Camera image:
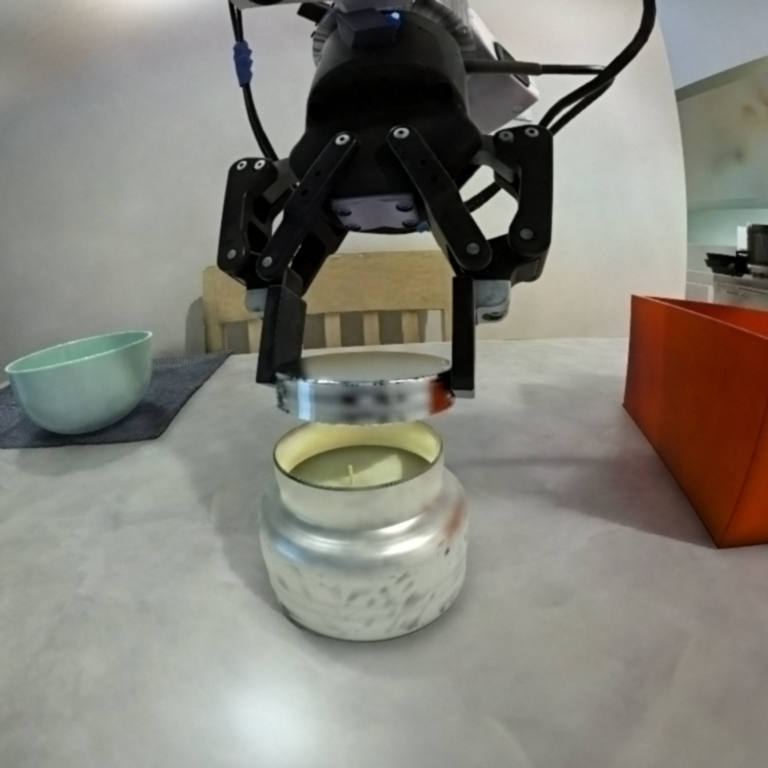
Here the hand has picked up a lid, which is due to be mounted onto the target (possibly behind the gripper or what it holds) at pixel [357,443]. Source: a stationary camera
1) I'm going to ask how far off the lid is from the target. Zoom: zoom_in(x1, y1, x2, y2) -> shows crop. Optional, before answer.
zoom_in(170, 250, 530, 610)
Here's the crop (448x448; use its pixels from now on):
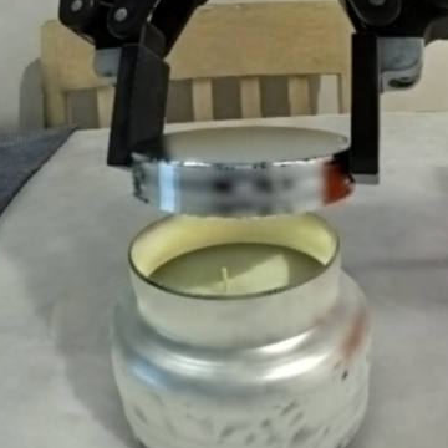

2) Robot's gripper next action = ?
Swing the lid's top 5° to the near side, pivoting on its lower end. Shift the lid 3.9 mm left and 10.0 mm to the near side. Then guide it straight on.
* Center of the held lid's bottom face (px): (243, 184)
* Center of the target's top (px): (233, 241)
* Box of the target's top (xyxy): [126, 201, 340, 297]
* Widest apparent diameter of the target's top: 214 px
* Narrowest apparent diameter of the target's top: 95 px
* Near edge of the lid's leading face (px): (248, 220)
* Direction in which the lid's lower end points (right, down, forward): [0.02, 0.98, 0.21]
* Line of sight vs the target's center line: 64°
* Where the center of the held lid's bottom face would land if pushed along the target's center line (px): (246, 225)
